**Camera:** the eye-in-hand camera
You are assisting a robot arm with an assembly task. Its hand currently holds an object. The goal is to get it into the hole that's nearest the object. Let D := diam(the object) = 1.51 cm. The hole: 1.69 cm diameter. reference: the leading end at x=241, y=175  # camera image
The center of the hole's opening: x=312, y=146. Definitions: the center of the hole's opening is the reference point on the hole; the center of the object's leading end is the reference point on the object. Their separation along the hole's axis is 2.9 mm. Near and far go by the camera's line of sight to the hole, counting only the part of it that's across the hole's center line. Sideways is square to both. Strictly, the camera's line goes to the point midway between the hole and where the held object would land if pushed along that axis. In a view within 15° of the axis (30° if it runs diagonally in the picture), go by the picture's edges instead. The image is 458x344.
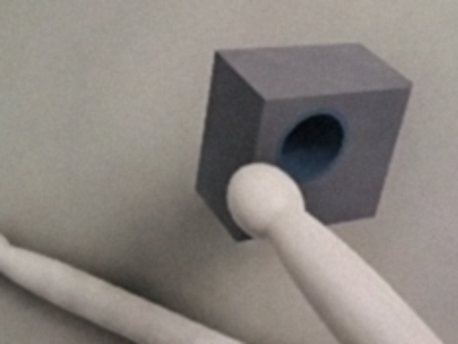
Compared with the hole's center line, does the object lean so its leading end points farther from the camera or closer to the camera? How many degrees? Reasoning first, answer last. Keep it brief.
Leading end at x=241, y=175
30 mm back along its center line: x=318, y=263
If it were straight, that would be at x=310, y=255
The difference has a component of 11.7 px farther from the camera
At about 3.14 px/mm, that's 11.7 / 3.14 = 3.7 mm
Its back end leans asin(3.7 / 30) = 7° that way, so its leading end points closer to the camera
Answer: 7° closer

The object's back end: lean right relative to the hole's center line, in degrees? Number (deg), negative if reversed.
0

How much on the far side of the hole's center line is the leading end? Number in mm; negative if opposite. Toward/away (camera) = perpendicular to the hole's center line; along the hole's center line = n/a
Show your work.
Leading end at x=241, y=175, hole at x=312, y=146
Gap along the axis ≈ 2.9 mm
Pushed straight in, it lands at x=235, y=168
Its miss has a component of 36.1 px closer to the camera
Scale that way ≈ 3.15 px/mm
Offset = 36.1 / 3.15 = 11.5 mm
Answer: -11.5
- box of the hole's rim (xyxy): [280, 114, 343, 177]
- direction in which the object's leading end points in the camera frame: [-0.57, -0.62, 0.54]
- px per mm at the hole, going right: 4.3
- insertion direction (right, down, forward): [-0.51, -0.57, 0.64]
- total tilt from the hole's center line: 7°
